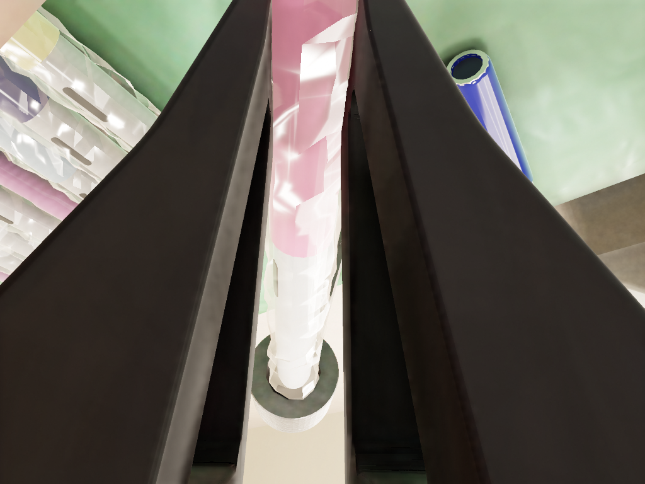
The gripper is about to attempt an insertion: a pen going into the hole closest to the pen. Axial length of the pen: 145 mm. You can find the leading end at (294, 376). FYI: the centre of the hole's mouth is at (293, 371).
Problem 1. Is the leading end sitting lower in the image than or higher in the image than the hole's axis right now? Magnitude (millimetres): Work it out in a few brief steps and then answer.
Leading end at (294, 376), hole at (293, 371)
Gap along the axis ≈ 3.5 mm
Pushed straight in, it lands at (293, 379)
Its miss has a component of 8.2 px down in the image
Scale that way ≈ 2.93 px/mm
Offset = 8.2 / 2.93 = 2.8 mm
Final answer: lower, 2.8 mm

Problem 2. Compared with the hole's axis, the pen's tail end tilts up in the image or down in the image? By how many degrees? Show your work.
Leading end at (294, 376)
50 mm back along its center line: (298, 303)
If it were straight, that would be at (295, 328)
The difference has a component of 25.3 px up in the image
At about 3.78 px/mm, that's 25.3 / 3.78 = 6.7 mm
Its tail end leans asin(6.7 / 50) = 8° that way, so its leading end points down in the image
Final answer: up, 8 degrees

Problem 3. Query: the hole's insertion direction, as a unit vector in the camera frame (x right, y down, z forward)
[-0.06, 0.48, 0.87]

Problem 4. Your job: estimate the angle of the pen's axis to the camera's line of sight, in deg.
21 degrees

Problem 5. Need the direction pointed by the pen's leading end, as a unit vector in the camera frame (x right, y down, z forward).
[-0.07, 0.59, 0.80]

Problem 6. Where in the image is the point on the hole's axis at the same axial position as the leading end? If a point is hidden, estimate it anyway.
(293, 368)

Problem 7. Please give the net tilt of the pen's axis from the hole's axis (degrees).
8 degrees
